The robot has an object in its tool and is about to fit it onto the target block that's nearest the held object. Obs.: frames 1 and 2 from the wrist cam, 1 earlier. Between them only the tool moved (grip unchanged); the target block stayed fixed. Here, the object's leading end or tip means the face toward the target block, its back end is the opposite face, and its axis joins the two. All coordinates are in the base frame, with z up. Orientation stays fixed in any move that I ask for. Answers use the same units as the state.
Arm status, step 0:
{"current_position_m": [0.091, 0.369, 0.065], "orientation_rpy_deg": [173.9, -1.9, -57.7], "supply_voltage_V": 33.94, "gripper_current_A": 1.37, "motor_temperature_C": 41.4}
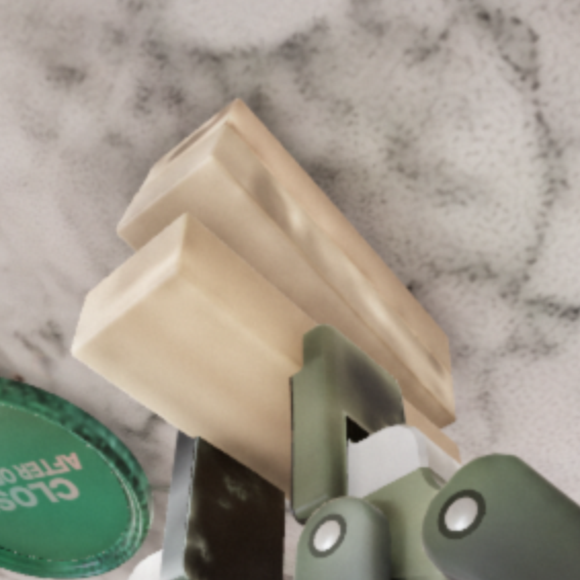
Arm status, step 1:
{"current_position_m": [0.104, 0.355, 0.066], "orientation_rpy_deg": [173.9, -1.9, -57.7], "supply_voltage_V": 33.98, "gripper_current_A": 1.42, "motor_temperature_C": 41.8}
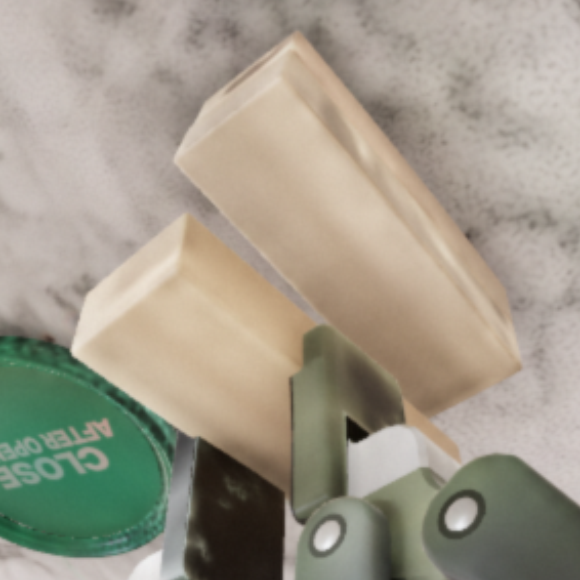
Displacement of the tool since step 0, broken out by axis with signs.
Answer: [0.013, -0.014, 0.001]
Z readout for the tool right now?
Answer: 0.066 m
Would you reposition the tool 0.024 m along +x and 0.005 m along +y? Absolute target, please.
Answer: [0.128, 0.360, 0.066]
